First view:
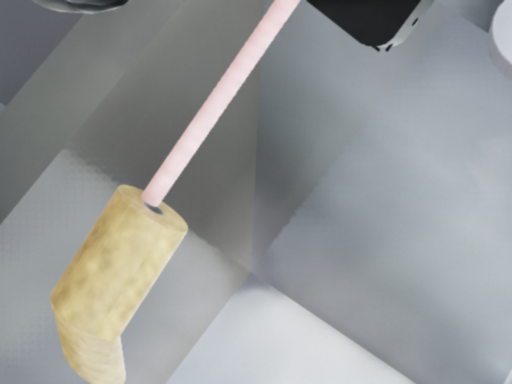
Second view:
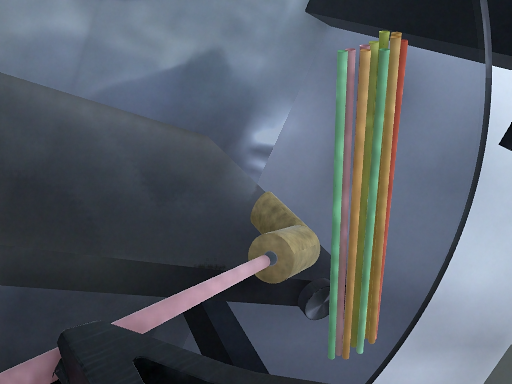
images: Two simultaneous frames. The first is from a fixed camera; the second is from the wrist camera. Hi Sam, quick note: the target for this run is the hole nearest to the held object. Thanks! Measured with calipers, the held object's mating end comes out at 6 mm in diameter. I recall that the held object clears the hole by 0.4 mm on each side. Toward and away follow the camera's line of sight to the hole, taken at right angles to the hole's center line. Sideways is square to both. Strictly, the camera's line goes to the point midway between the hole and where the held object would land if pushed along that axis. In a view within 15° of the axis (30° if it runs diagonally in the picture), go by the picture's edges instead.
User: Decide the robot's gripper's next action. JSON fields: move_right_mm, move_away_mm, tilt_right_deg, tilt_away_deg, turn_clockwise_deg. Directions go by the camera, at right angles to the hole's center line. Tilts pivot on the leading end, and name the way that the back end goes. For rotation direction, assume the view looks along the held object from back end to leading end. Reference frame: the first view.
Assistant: {"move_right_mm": 2.2, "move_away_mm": -2.4, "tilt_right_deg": -2, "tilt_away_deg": 5, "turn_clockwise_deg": 0}

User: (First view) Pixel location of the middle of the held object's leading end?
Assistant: [149, 200]

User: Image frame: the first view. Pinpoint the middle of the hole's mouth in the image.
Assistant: [153, 208]

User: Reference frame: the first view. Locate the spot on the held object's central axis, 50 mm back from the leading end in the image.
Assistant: [242, 65]

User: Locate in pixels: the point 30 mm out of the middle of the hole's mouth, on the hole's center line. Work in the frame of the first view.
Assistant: [207, 123]

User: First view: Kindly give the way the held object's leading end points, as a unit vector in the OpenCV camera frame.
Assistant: [-0.55, 0.77, 0.31]

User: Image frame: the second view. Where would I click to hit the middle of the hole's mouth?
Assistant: [270, 258]

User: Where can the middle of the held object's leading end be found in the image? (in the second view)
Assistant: [264, 261]

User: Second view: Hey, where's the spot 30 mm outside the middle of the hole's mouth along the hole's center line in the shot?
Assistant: [240, 270]

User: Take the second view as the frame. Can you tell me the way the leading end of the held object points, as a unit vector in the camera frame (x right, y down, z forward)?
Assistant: [0.35, -0.02, 0.94]

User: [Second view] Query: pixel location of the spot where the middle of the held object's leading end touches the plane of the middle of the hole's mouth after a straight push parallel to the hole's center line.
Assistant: [264, 261]

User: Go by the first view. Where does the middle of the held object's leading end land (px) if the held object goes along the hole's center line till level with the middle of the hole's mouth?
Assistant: [148, 202]
